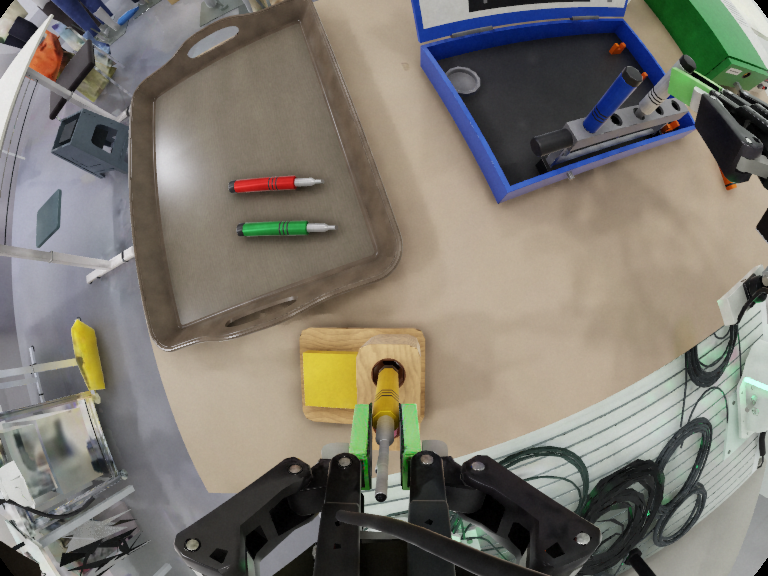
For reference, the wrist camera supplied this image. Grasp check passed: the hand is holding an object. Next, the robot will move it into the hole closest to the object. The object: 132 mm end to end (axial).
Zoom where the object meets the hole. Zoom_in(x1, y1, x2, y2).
zoom_in(330, 320, 430, 420)
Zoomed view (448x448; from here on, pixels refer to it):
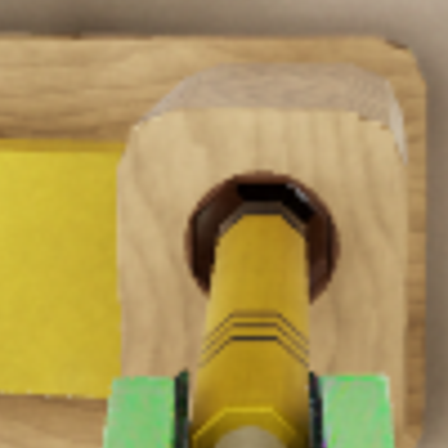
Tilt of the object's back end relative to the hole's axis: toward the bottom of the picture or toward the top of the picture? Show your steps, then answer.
Leading end at (263, 240)
50 mm back along its center line: (255, 368)
If it were straight, that would be at (230, 335)
The difference has a component of 32.9 px toward the bottom of the picture
At about 7.7 px/mm, that's 32.9 / 7.7 = 4.3 mm
Its back end leans asin(4.3 / 50) = 5° that way, so its leading end points toward the top of the picture
Final answer: down
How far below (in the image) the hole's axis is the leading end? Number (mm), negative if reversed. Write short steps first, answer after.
Leading end at (263, 240), hole at (261, 246)
Gap along the axis ≈ 3.5 mm
Pushed straight in, it lands at (264, 235)
Its miss has a component of 11.8 px toward the top of the picture
Scale that way ≈ 6.13 px/mm
Offset = 11.8 / 6.13 = 1.9 mm
Final answer: -1.9
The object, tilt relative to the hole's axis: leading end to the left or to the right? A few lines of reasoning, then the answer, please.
Leading end at (263, 240)
50 mm back along its center line: (255, 368)
If it were straight, that would be at (230, 335)
The difference has a component of 24.1 px to the right
At about 8.23 px/mm, that's 24.1 / 8.23 = 2.9 mm
Its back end leans asin(2.9 / 50) = 3° that way, so its leading end points to the left
Final answer: left
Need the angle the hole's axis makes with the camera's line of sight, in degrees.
15
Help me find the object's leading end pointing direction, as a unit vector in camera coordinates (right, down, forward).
[0.03, -0.06, 1.00]
